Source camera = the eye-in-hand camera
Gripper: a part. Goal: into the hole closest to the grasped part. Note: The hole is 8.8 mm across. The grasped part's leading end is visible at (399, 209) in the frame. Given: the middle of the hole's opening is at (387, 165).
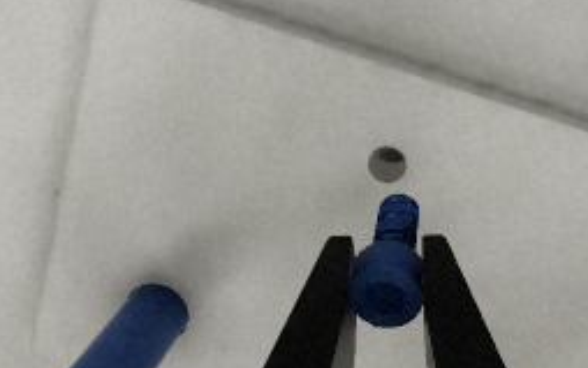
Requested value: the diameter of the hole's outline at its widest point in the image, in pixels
38 px
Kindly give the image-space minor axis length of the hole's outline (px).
35 px
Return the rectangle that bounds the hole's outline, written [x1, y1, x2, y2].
[368, 146, 406, 182]
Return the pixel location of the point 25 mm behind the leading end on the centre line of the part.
(387, 284)
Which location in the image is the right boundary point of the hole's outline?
(405, 169)
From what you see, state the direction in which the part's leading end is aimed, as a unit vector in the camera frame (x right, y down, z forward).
[0.10, -0.39, 0.92]
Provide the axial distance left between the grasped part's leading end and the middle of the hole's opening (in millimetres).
24.0 mm
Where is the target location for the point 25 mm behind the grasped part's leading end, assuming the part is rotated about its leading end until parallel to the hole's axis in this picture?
(388, 267)
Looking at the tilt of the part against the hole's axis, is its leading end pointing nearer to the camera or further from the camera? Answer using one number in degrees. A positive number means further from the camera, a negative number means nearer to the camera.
-7.4
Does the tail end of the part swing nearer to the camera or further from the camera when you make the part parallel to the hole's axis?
Nearer
